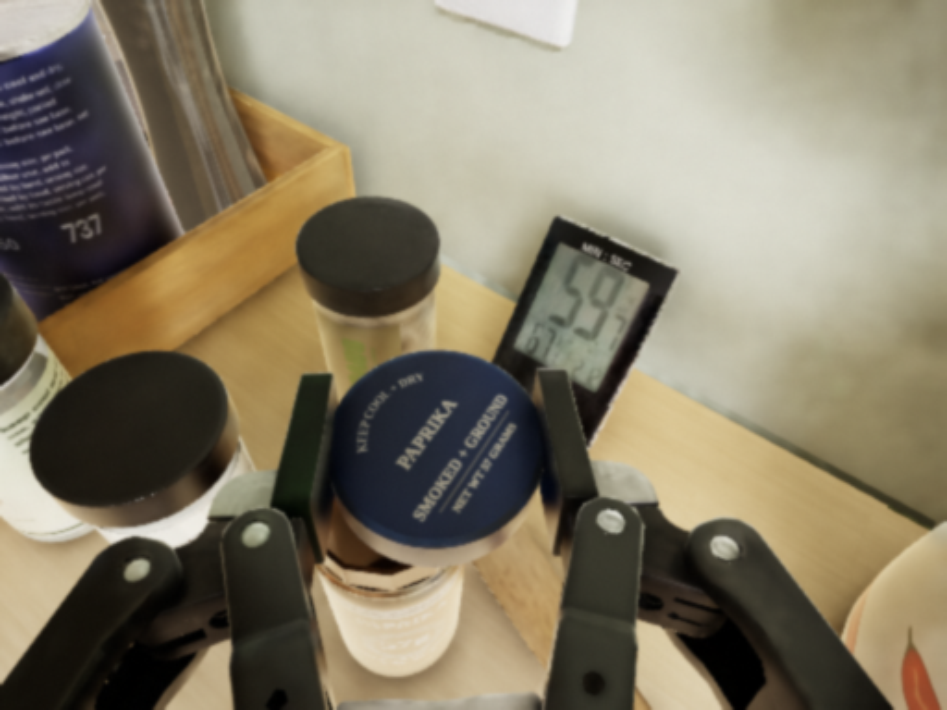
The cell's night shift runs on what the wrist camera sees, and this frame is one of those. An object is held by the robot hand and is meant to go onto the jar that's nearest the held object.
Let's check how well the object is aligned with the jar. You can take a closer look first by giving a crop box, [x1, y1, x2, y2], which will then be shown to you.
[160, 240, 630, 710]
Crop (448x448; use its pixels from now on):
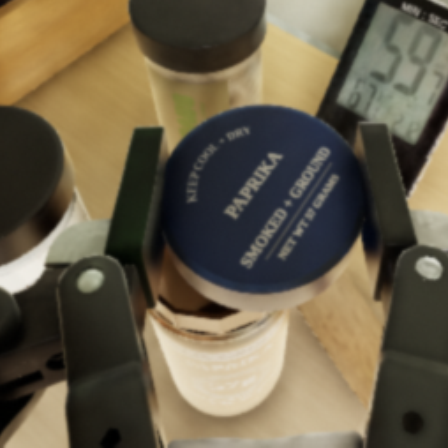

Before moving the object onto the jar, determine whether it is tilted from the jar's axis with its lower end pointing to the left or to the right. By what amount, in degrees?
0.7° right

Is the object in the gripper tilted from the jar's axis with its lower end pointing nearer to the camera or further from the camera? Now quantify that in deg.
4.6° further

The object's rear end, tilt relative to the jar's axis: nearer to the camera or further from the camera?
nearer

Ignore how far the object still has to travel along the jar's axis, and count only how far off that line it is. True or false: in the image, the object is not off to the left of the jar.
True

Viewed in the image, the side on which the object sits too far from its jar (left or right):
Right
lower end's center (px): [262, 212]
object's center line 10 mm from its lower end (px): [262, 194]
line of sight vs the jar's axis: 27.5°
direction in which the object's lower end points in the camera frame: [-0.04, 0.57, 0.82]
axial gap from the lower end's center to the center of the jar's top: 13.2 mm
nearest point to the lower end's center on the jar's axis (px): [211, 214]
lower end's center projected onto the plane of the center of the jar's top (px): [263, 236]
